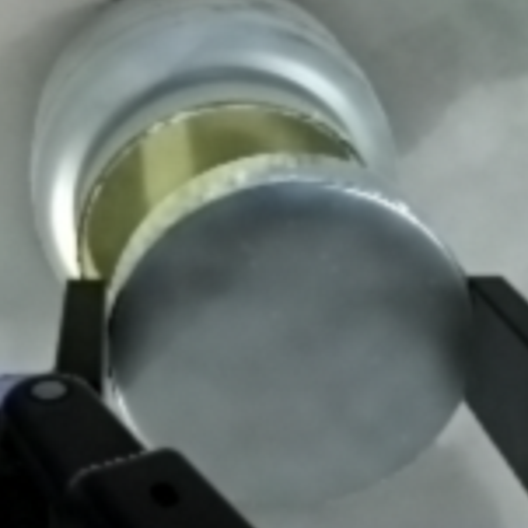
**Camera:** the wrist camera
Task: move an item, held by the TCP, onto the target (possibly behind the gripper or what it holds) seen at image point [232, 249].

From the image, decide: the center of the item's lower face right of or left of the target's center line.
Right
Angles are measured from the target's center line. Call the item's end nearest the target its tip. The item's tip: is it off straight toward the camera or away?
Away, by 3°.
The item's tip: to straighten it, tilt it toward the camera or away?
Toward, by 3°.
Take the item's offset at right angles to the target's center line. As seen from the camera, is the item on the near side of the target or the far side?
far
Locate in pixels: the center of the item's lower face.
(282, 316)
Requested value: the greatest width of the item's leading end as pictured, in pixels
351
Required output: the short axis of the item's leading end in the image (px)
309
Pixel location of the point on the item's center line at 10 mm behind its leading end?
(290, 345)
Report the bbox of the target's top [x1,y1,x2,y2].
[75, 100, 385, 381]
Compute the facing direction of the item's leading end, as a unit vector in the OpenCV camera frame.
[-0.02, -0.30, 0.95]
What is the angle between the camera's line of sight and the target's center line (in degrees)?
29
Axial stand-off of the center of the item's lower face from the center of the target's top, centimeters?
1.0 cm
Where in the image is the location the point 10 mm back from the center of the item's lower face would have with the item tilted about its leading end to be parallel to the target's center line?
(293, 347)
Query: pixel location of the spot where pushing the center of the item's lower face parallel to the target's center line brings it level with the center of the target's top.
(272, 289)
